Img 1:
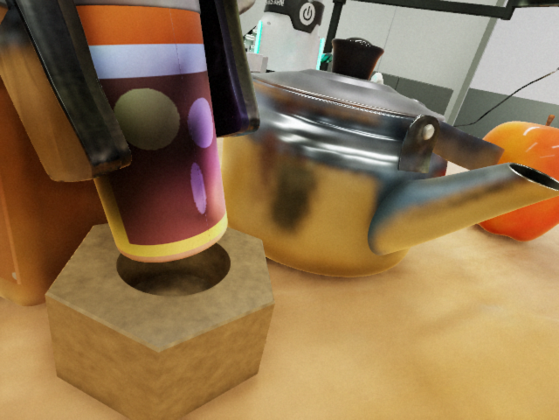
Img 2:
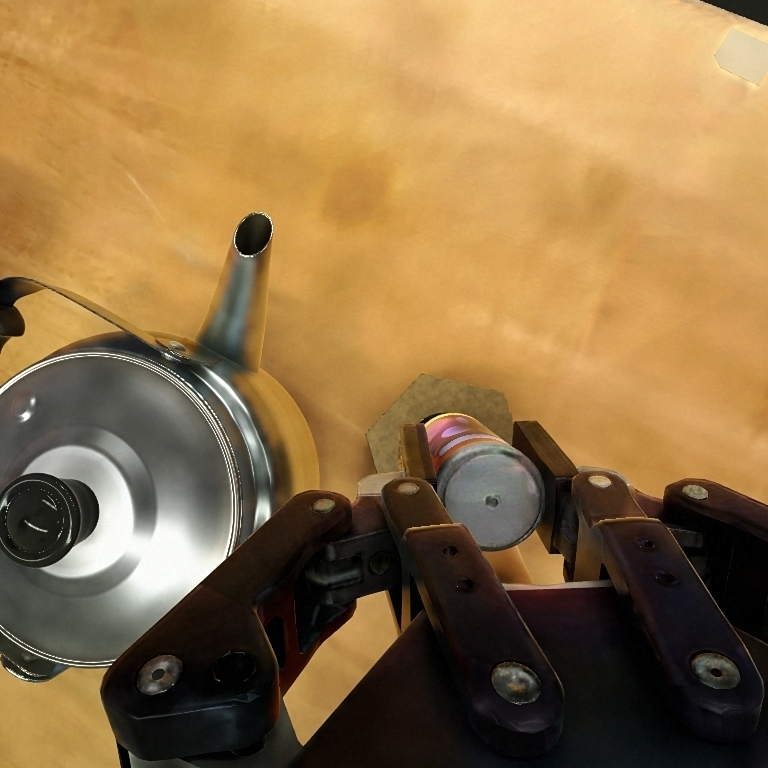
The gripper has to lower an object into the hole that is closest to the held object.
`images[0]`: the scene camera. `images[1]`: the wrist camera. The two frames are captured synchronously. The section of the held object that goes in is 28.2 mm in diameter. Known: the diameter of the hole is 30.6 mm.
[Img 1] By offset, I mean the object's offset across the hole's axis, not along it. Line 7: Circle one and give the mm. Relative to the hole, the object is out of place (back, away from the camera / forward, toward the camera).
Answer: Forward, toward the camera, 2.8 mm

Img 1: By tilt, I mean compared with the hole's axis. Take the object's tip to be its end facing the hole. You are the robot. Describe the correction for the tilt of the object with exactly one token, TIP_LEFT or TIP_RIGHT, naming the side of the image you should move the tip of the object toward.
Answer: TIP_LEFT

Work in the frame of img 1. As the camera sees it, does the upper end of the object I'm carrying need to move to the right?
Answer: Yes
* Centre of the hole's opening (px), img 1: [176, 259]
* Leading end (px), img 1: [174, 234]
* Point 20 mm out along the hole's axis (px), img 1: [181, 196]
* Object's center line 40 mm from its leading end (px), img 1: [141, 68]
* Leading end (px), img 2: [452, 451]
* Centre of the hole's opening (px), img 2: [445, 453]
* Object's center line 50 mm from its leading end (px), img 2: [480, 496]
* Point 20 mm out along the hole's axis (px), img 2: [444, 458]
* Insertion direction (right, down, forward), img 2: [0.13, 0.05, 0.99]
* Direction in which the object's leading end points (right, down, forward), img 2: [-0.02, -0.11, 0.99]
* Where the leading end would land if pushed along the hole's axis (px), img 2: [452, 449]
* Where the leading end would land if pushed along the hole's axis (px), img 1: [172, 266]

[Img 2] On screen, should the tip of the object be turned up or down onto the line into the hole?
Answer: down

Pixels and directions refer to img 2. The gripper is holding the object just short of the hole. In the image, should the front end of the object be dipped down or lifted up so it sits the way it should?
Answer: down

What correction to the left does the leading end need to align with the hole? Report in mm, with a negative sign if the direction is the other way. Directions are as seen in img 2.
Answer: 2.5
